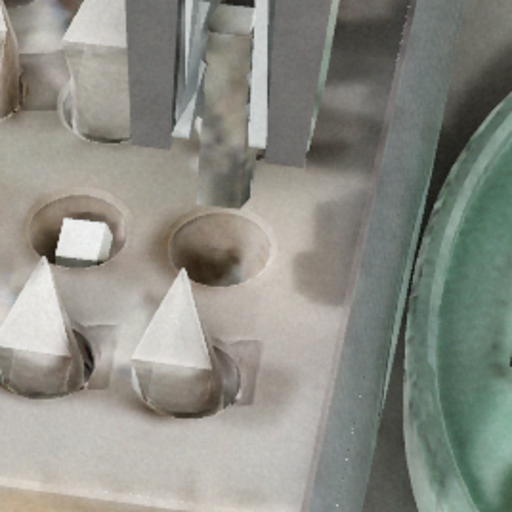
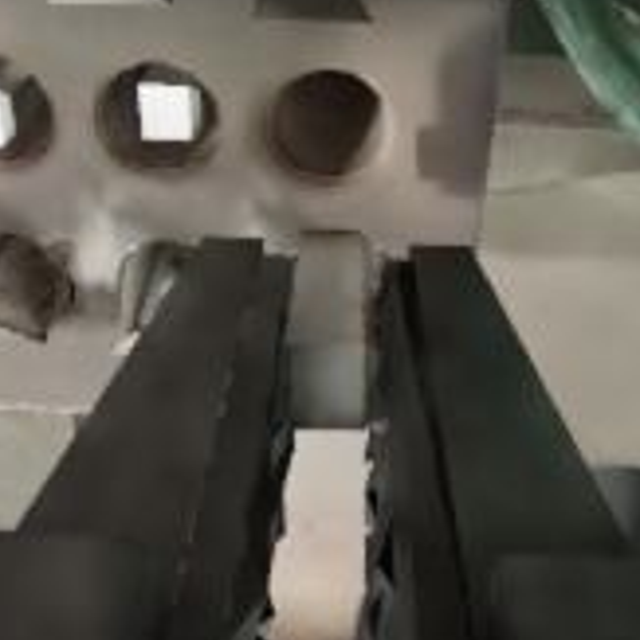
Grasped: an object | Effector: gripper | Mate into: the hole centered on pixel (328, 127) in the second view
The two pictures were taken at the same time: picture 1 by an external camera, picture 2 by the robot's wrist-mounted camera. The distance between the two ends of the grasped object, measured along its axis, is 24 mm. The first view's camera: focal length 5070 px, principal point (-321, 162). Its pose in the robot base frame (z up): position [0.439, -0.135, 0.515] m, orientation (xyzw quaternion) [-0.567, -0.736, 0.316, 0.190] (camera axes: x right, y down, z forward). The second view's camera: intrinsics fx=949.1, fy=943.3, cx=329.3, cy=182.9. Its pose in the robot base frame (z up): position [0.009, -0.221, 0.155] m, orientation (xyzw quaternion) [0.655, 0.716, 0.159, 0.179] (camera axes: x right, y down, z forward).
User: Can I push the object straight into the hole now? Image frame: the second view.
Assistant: Not yet. Tilt the object's rear end 13 degrees farther from the camera, pivoting on its leading end. Move the object 6 mm closer to the camera. Then push it straight in.

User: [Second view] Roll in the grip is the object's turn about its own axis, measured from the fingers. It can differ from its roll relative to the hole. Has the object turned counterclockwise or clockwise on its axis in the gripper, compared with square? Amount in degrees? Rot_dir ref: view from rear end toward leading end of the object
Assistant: Counterclockwise, 2 degrees
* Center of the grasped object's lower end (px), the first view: (225, 192)
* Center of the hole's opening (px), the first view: (220, 245)
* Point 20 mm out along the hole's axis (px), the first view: (219, 129)
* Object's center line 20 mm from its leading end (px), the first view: (235, 47)
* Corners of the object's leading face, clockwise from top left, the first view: (202, 174), (254, 180), (248, 210), (196, 204)
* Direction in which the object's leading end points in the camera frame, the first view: [0.01, 0.82, 0.57]
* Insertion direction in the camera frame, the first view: [0.08, 0.68, 0.73]
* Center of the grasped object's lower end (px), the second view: (336, 262)
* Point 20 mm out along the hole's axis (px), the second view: (316, 228)
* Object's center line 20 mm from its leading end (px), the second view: (332, 363)
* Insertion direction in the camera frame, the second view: [0.05, -0.46, 0.89]
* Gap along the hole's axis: 16 mm
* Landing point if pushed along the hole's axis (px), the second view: (342, 179)
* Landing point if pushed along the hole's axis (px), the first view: (225, 283)

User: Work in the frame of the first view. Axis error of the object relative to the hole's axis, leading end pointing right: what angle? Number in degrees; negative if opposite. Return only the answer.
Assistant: -3

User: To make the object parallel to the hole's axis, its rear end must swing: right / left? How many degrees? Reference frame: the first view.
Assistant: Left, 3 degrees
